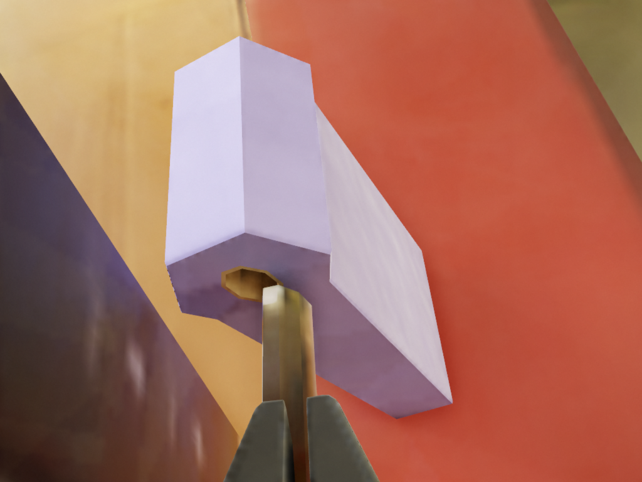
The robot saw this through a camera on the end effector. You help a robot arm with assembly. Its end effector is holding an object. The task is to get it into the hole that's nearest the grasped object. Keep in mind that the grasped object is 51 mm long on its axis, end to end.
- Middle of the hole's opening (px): (252, 285)
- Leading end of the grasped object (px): (286, 299)
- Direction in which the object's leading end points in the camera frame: [-0.06, -0.73, 0.68]
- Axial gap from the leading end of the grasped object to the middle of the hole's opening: 2.9 mm
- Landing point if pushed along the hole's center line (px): (285, 283)
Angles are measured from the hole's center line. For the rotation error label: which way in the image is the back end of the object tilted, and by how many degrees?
Left, 2°
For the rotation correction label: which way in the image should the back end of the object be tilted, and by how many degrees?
Right, 2°
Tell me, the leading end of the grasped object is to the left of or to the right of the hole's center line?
Right
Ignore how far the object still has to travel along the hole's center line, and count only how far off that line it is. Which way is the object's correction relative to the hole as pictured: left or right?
Left
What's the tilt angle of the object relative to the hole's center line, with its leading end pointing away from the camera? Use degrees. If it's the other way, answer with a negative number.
8
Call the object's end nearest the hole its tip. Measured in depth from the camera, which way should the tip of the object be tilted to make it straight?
Toward the camera
